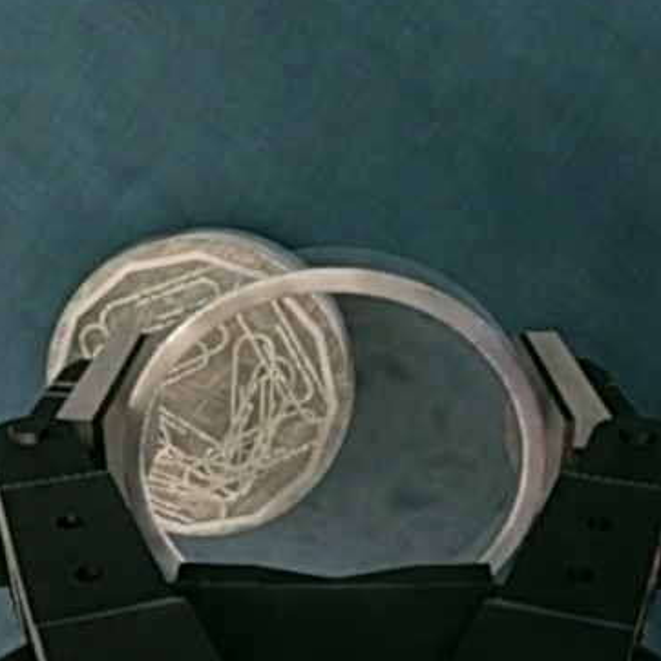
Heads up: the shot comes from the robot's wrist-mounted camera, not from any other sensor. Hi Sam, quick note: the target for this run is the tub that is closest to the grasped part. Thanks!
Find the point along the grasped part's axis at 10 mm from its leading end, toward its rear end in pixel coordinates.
[333, 469]

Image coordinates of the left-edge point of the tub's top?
[50, 390]

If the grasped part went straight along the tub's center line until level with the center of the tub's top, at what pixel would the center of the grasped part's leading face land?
[332, 396]

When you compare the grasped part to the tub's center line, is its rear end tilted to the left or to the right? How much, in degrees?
0°

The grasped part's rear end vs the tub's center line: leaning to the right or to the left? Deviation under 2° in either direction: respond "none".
none

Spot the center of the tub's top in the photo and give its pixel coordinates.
[190, 396]

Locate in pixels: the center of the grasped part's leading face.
[333, 437]

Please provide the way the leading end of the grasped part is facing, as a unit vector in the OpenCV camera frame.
[0.05, -0.19, 0.98]

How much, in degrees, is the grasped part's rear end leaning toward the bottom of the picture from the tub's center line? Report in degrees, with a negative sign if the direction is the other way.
12

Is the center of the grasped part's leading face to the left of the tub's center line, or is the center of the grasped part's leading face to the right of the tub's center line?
right

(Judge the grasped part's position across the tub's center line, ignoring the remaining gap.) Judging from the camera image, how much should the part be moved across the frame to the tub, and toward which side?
26.4 mm toward the left

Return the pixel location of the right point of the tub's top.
[337, 398]

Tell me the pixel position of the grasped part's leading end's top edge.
[334, 246]
